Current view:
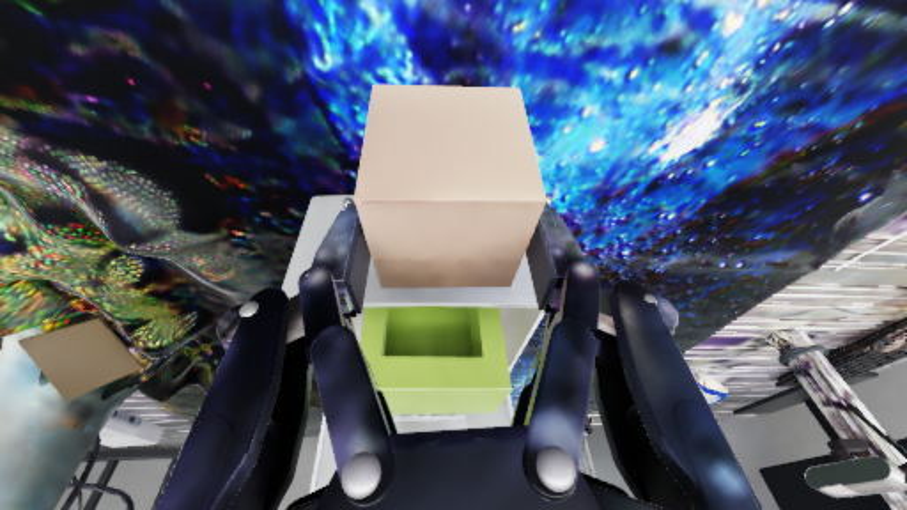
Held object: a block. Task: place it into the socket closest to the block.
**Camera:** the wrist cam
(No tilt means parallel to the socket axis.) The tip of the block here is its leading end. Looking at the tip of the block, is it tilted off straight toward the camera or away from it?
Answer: Away
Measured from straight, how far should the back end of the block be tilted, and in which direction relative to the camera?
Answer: 9°, away from the camera
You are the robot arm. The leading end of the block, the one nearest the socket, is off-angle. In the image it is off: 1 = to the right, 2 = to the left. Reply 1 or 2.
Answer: 1
